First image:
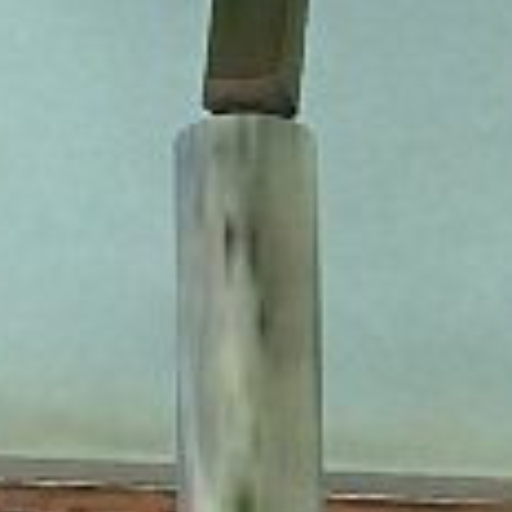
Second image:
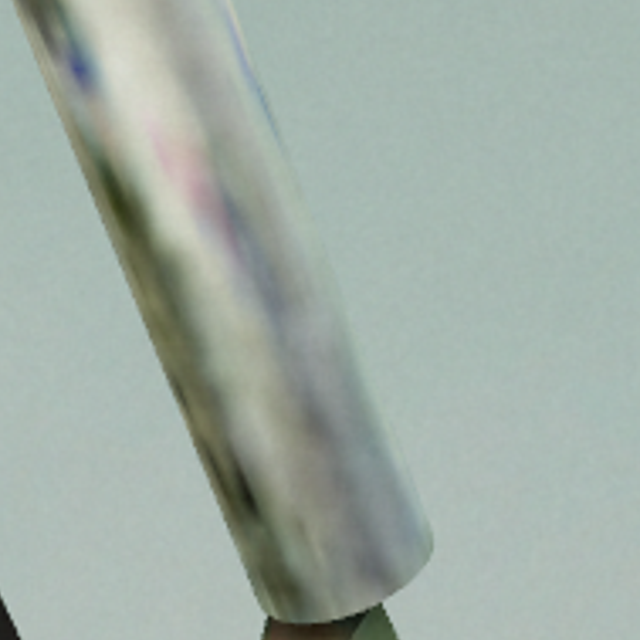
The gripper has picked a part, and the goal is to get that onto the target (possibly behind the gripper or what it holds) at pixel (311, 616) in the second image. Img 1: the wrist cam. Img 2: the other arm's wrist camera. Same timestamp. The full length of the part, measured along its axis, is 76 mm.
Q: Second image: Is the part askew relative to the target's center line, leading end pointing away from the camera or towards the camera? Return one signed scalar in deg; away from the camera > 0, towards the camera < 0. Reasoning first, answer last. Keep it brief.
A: If it were straight, the part would be seen about 53° from end-on
It's seen about 60° from end-on
Its tail end leans 60 - 53 = 7° away from the camera, so its leading end points towards the camera
Final answer: -7

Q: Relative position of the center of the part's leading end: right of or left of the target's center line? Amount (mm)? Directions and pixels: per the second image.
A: Right, 3.4 mm

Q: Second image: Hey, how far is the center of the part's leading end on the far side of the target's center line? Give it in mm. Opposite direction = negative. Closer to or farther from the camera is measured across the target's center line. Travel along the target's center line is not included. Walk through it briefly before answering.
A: The second image: leading end at (345, 567), target at (311, 616)
The first image: leading end at (245, 145), target at (250, 109)
Let g be the gap along the axis, d the offset away from the second image's camera, and s the offset to the right in the second image
s ≈ 3.4 mm
In the second image it looks 1.9 mm out along the axis: 0.8 g + 0.6 d = 1.9
In the first image it looks -0.2 mm across the axis (right is positive): 0.87 d - 0.5 s = -0.2
Solving: g = 1.1 mm, d = 1.7 mm
Final answer: 1.7

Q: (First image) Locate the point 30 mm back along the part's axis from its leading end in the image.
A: (250, 491)

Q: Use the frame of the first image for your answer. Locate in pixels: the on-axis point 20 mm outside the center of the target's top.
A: (235, 335)

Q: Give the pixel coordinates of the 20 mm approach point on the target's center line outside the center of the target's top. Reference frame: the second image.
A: (202, 390)

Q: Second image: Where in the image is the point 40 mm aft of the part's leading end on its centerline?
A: (137, 40)

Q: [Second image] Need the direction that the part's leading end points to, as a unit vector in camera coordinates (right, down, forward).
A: [0.39, 0.74, 0.55]

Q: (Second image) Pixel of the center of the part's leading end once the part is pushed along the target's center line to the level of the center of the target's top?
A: (351, 579)

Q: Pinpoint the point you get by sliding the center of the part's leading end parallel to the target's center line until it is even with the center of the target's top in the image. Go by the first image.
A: (246, 133)

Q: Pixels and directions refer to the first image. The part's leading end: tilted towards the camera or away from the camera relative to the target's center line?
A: Towards

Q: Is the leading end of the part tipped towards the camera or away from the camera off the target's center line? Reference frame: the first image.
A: Towards

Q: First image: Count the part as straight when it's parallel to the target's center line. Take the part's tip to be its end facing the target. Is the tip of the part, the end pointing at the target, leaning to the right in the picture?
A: No
